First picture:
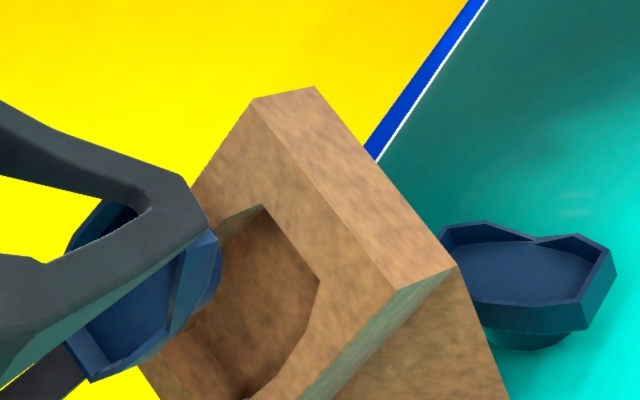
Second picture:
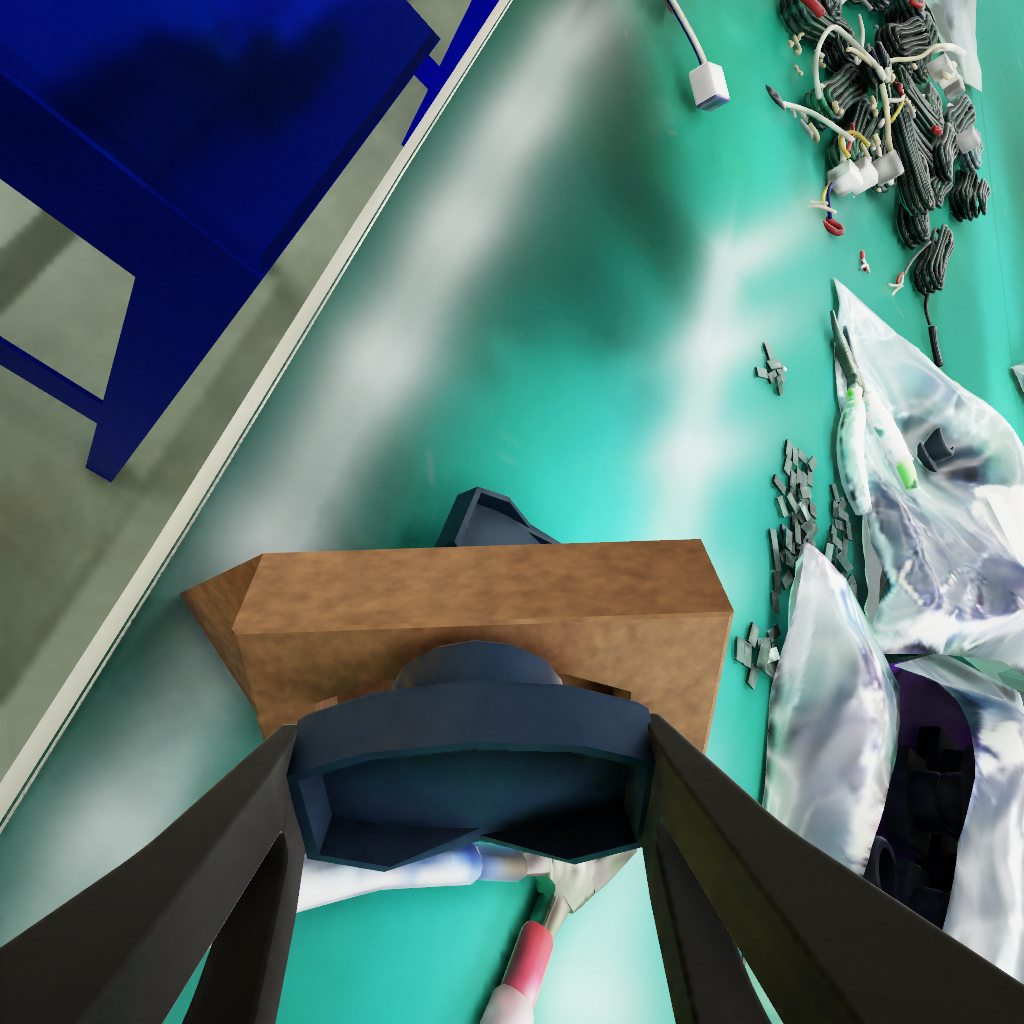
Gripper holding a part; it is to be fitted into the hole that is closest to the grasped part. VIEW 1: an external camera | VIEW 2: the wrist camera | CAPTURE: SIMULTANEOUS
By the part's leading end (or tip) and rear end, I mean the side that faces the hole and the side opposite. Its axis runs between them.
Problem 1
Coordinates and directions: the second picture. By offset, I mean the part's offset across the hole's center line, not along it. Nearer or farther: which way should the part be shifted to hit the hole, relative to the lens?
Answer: Farther
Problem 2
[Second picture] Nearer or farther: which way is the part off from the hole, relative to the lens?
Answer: Nearer
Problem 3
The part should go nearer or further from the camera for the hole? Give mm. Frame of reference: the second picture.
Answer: Further, 16.5 mm.
